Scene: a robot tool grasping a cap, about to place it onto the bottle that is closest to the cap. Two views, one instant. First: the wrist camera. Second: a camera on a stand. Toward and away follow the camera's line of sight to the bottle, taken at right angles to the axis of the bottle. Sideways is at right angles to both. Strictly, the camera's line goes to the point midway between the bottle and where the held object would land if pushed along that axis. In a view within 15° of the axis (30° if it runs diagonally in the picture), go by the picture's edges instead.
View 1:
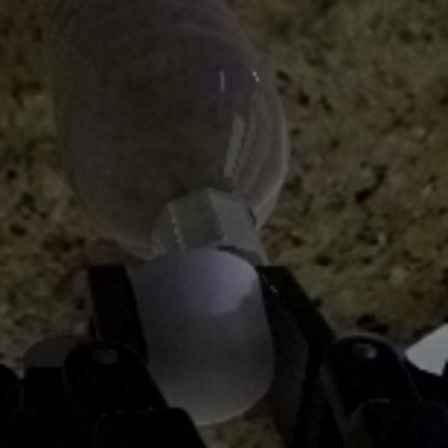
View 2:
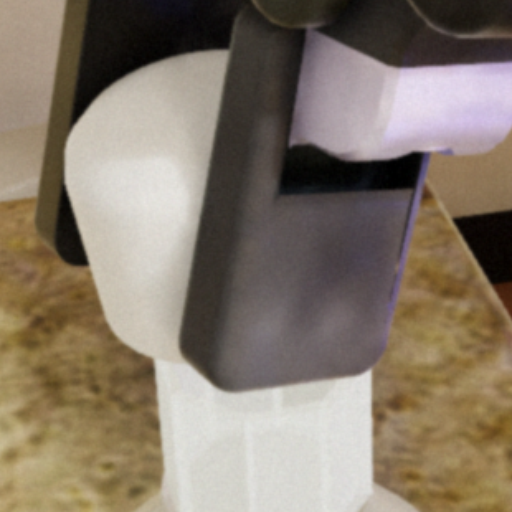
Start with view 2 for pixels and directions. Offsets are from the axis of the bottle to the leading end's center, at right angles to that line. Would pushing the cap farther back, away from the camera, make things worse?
Yes

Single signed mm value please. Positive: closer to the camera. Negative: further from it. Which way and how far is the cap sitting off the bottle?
-7.1

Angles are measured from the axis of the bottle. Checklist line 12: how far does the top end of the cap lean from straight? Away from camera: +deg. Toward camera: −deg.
-4°

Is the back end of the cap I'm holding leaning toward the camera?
Yes.

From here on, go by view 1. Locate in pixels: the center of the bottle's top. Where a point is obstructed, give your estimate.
[220, 284]

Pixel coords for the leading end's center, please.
[189, 297]

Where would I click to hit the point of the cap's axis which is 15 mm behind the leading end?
[199, 358]

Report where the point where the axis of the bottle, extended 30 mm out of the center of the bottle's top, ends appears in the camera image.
[252, 392]

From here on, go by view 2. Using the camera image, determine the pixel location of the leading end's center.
[230, 279]

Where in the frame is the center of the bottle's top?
[259, 354]

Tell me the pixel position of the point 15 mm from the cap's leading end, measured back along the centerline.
[201, 167]

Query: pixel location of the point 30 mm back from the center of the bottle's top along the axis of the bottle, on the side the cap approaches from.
[247, 105]

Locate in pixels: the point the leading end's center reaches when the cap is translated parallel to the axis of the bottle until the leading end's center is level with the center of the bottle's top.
[232, 318]

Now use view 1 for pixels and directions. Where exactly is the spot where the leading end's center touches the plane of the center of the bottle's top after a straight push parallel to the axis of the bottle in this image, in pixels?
[184, 280]

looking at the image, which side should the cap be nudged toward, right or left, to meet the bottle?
right

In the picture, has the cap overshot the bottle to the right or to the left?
It has overshot to the left.

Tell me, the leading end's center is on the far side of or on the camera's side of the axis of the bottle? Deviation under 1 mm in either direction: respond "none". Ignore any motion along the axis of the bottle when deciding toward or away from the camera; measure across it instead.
camera's side

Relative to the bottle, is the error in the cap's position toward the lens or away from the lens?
Toward the lens
